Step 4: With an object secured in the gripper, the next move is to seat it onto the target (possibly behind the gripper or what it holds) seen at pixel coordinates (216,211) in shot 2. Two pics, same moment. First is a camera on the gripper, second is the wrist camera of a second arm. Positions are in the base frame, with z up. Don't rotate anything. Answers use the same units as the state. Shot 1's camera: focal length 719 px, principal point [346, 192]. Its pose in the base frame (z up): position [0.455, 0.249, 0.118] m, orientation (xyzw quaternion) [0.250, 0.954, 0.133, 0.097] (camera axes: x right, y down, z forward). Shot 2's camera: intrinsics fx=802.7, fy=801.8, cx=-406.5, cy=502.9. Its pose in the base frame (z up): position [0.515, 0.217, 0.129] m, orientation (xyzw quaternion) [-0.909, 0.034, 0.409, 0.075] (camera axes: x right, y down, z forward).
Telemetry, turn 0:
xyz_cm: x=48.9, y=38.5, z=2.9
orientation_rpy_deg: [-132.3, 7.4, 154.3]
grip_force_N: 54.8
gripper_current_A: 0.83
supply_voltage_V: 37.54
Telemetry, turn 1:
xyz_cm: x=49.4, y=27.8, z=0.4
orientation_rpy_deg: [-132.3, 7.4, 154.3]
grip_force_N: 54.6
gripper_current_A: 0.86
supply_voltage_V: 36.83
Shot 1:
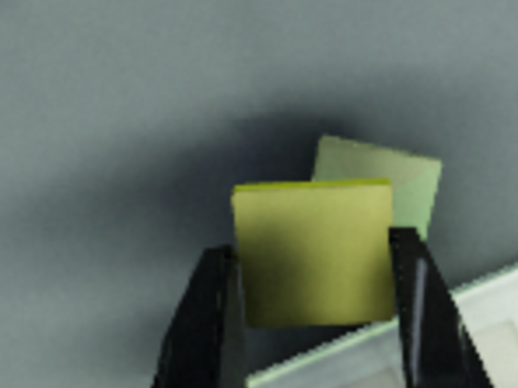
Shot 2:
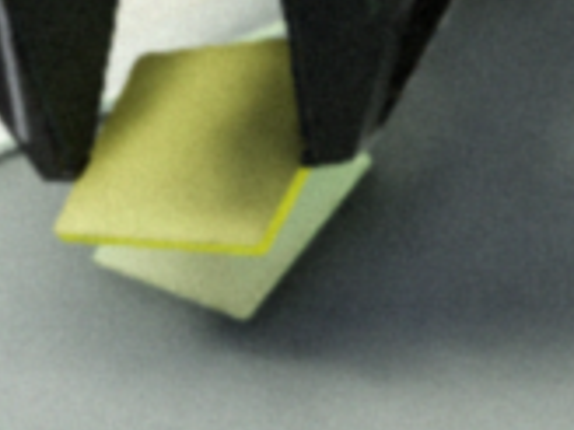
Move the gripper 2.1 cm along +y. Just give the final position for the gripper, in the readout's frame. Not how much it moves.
x=49.4, y=29.9, z=0.4
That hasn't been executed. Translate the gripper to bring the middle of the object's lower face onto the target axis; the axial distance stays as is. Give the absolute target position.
x=49.0, y=28.4, z=0.4
